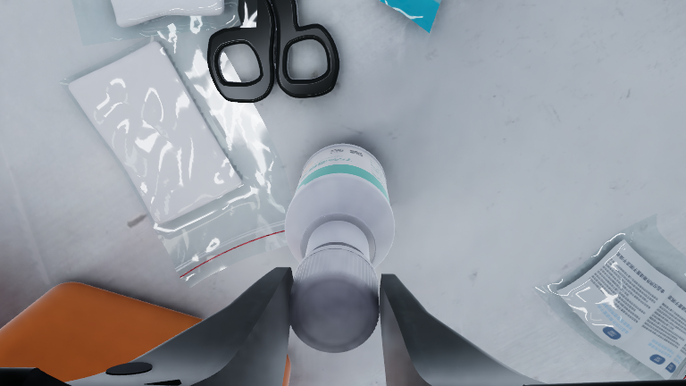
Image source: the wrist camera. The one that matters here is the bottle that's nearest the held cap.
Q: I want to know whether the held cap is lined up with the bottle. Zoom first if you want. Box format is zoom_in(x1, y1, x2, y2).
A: zoom_in(250, 210, 390, 350)
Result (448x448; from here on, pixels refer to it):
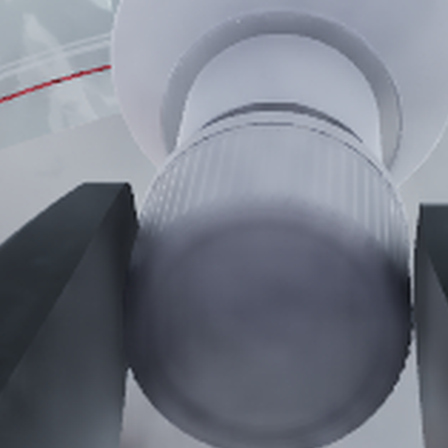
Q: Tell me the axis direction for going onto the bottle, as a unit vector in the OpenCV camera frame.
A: [0.02, -0.32, 0.95]
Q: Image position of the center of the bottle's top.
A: (275, 199)
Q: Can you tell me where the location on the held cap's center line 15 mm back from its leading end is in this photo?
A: (267, 305)
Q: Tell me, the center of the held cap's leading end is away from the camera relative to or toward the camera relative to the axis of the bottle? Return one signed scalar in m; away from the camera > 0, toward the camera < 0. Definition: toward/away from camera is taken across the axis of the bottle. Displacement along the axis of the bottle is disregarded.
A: 0.0026
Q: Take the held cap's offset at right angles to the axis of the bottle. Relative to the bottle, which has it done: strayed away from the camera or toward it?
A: away
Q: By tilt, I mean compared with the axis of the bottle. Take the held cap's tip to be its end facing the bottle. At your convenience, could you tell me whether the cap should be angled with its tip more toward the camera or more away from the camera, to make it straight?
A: Toward
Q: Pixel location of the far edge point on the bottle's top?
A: (268, 294)
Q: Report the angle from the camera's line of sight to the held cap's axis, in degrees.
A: 26
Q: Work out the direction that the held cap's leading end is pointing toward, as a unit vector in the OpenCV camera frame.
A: [0.03, -0.26, 0.97]
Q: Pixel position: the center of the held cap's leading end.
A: (273, 236)
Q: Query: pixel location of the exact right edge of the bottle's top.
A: (384, 208)
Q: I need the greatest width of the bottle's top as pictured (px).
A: 217
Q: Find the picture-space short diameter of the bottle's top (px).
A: 191
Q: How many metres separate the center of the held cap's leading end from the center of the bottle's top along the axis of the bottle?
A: 0.0030 m
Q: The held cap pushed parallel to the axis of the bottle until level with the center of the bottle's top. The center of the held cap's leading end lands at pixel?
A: (274, 222)
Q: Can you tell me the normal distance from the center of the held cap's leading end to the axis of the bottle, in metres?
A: 0.0027
